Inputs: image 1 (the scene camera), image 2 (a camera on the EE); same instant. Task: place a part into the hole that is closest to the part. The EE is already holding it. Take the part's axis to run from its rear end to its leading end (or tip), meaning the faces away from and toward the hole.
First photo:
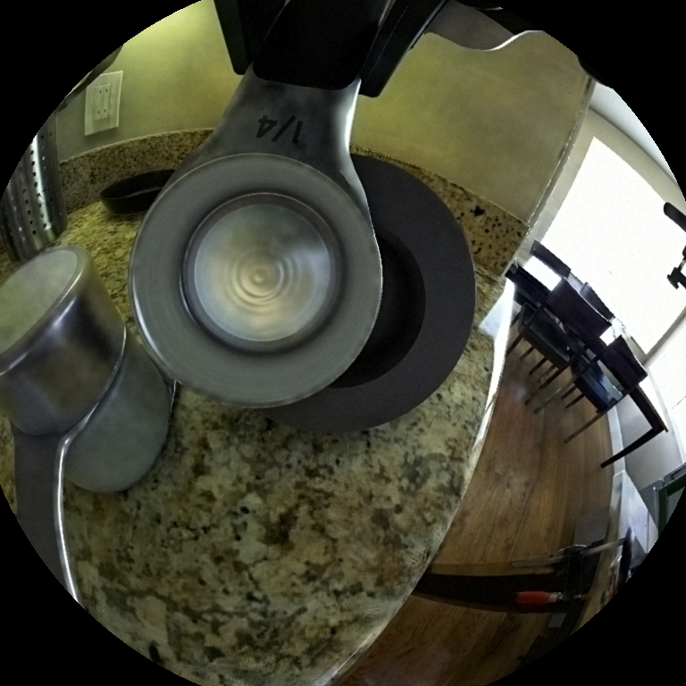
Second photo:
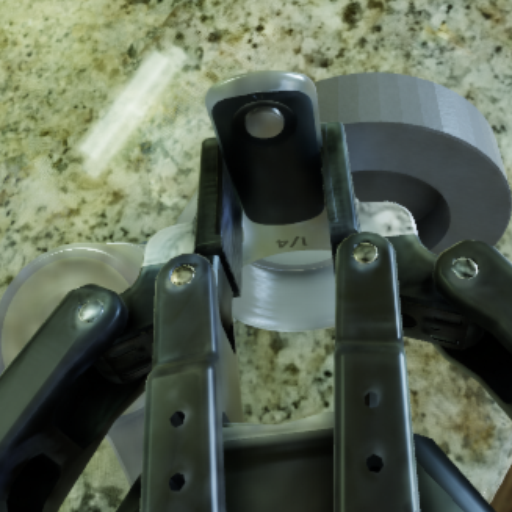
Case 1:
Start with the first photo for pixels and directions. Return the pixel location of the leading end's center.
[260, 274]

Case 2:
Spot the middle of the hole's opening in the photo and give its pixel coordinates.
[338, 306]

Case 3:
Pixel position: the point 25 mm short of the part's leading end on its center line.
[243, 291]

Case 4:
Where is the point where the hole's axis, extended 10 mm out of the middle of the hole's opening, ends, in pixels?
[340, 313]

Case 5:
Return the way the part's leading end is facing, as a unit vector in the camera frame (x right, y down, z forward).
[-0.16, -0.39, 0.91]

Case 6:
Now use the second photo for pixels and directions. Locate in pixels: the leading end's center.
[299, 233]

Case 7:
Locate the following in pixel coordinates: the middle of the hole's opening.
[369, 223]

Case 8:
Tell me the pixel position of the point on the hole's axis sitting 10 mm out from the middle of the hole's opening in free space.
[370, 245]

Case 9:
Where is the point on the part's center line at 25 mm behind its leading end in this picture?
[304, 293]

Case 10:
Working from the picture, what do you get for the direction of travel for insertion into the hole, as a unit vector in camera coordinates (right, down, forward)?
[0.04, -0.72, 0.69]

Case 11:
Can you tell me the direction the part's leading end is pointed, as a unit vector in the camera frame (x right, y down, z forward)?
[-0.06, -0.74, 0.67]

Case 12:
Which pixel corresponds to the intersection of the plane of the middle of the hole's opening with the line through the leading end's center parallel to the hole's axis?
[300, 216]

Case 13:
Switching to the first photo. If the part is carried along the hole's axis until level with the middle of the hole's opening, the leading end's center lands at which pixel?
[266, 272]

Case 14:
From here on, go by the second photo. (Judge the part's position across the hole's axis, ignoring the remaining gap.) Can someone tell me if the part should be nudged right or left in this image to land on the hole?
It should be nudged right.

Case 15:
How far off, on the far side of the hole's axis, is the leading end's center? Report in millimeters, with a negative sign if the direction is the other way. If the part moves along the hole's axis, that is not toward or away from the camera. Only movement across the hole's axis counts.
-4.6

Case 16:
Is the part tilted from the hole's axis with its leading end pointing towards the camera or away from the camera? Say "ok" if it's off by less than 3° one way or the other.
ok

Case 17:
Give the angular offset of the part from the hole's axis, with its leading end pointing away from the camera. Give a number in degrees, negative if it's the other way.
-2

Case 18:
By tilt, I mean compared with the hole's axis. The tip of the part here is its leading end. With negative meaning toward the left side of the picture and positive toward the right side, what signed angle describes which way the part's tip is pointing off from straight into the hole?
-6°
